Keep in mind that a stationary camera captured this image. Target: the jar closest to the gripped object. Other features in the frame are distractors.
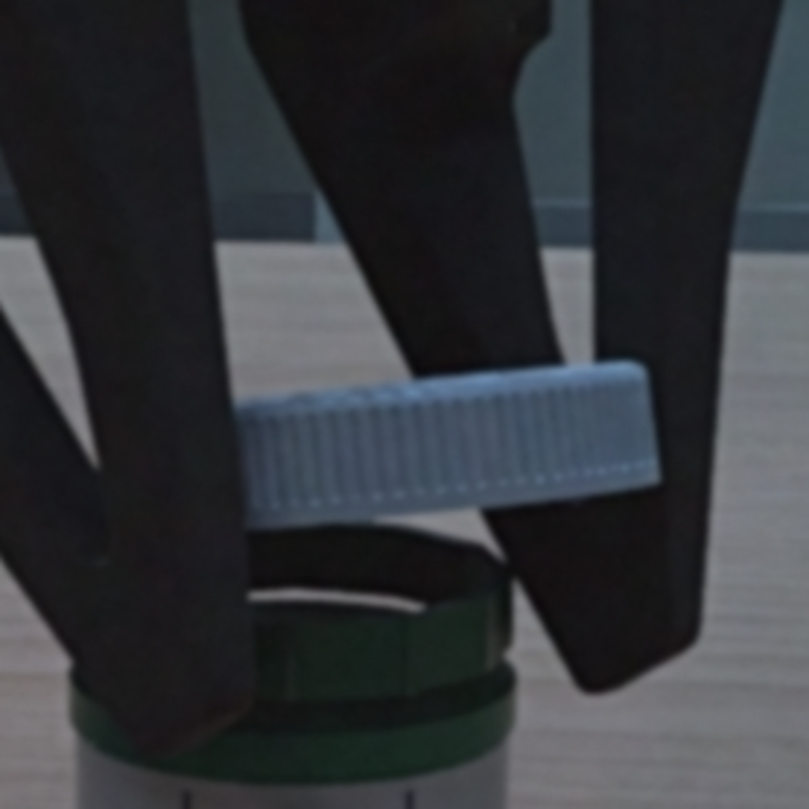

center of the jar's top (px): (293, 566)
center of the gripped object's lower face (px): (397, 506)
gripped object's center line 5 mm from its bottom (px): (391, 442)
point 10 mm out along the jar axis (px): (293, 445)
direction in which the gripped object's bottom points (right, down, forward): [0.10, 0.99, 0.06]
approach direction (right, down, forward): [0.01, 0.96, 0.27]
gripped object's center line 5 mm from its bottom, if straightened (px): (397, 444)
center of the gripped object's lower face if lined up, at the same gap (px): (293, 476)
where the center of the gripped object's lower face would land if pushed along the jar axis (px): (396, 598)

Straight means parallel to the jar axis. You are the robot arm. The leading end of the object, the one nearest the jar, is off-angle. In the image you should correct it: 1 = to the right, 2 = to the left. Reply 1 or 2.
2

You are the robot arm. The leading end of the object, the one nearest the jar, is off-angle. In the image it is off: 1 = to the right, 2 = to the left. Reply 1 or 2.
1

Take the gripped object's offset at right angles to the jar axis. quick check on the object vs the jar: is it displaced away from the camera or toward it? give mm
toward the camera, 9.8 mm

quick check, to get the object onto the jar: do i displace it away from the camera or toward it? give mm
away from the camera, 9.8 mm

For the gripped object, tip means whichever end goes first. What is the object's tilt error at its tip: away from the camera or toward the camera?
The tip is off by 11.6° toward the camera.

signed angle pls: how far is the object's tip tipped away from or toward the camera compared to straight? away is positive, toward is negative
-11.6°

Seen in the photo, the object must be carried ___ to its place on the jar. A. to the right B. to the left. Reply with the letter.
B

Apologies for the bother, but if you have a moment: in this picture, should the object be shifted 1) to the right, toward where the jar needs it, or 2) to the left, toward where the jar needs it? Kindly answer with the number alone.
2
